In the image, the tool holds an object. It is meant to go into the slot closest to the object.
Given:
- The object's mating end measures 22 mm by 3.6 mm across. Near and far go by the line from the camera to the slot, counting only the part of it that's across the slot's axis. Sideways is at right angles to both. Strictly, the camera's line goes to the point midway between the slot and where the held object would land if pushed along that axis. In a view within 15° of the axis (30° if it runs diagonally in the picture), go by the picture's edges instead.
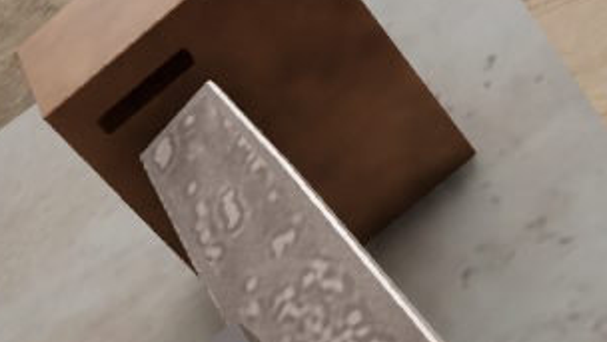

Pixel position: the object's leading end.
[178, 122]
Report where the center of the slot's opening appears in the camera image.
[145, 91]
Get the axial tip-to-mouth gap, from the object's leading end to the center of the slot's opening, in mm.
19.1 mm
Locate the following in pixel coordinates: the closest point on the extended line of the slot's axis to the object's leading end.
[167, 130]
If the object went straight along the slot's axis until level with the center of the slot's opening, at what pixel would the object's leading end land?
[156, 84]
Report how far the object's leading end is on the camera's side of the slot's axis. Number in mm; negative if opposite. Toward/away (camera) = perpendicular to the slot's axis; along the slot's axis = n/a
+0.3
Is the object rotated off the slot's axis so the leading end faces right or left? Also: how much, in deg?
Left, 3.3 deg
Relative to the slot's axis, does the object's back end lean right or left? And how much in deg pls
Right, 3.3 deg
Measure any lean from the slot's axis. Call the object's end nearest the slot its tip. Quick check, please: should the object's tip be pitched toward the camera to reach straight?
No
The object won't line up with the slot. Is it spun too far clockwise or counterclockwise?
It's spun 9.8° too far counterclockwise.
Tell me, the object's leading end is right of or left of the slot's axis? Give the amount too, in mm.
Right, 2.4 mm
